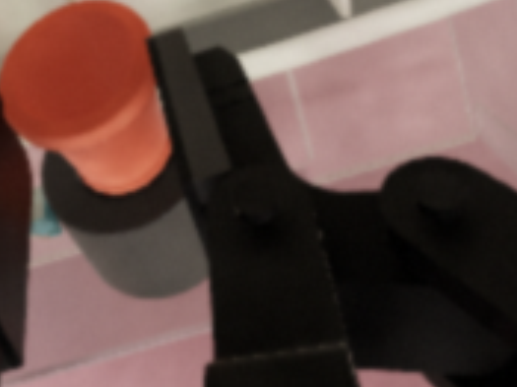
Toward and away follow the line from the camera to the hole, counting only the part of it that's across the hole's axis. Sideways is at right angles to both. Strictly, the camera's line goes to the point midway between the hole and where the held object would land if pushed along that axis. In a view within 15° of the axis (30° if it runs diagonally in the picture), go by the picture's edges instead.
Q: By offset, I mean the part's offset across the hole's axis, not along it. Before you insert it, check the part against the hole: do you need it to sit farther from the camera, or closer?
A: Farther
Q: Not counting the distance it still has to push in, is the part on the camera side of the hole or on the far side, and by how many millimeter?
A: On the camera side, 16.9 mm.
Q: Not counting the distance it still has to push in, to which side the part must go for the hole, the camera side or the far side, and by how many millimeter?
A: To the far side, 16.9 mm.
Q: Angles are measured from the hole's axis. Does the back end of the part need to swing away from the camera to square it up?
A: Yes
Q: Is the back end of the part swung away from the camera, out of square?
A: No
